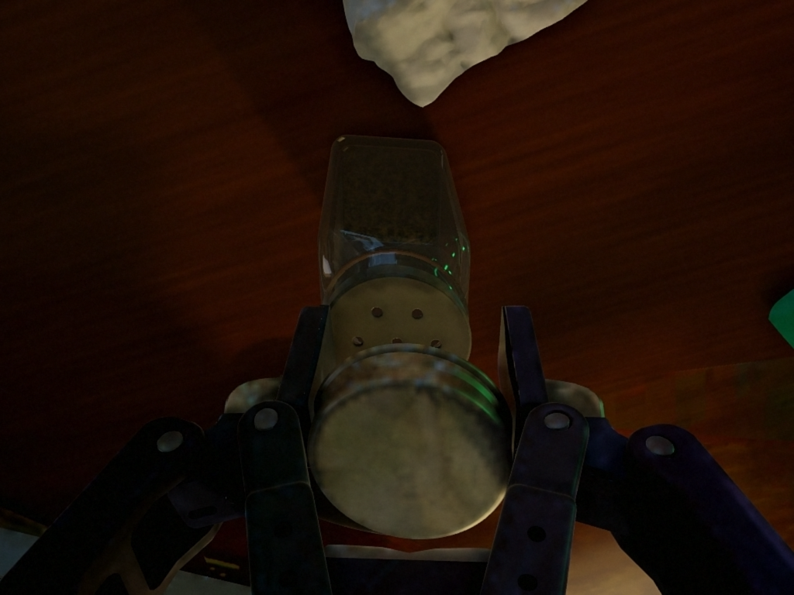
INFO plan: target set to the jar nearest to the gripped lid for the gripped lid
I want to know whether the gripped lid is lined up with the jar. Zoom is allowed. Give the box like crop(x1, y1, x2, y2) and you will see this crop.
crop(190, 195, 590, 595)
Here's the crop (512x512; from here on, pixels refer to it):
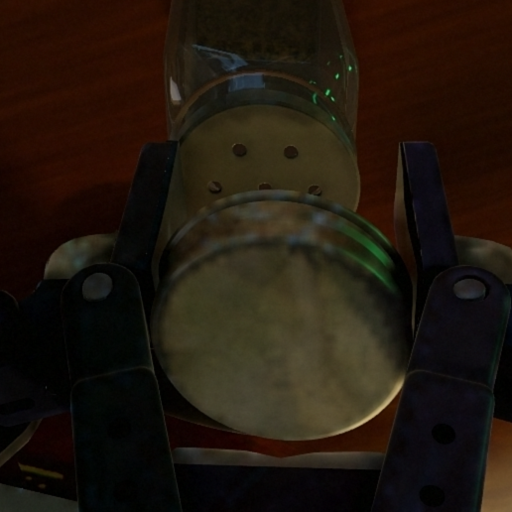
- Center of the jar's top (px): (264,190)
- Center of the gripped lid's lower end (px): (285,298)
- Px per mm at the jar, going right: 4.7
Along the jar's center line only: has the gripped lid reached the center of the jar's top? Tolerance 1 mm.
No
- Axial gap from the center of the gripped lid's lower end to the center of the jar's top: 34 mm
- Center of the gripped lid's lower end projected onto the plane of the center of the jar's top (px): (273,191)
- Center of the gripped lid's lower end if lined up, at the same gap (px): (274,297)
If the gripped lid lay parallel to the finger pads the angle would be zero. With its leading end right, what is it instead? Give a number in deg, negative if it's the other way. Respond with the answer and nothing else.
0
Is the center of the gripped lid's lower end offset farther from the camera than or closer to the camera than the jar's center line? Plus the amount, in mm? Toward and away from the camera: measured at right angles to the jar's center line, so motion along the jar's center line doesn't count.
1 mm farther
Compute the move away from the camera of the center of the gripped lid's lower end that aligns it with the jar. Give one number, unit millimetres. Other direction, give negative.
-1
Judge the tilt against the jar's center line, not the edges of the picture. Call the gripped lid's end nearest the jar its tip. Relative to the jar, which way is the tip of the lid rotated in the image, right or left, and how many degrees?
Right, 5 degrees
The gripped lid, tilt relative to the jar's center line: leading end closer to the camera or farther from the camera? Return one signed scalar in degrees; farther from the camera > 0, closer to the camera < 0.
2
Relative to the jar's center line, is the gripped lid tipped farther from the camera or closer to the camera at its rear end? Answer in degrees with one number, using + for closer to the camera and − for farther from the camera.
2
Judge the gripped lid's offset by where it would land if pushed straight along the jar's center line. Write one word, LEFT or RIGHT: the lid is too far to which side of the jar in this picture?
RIGHT
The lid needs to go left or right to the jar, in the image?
Left
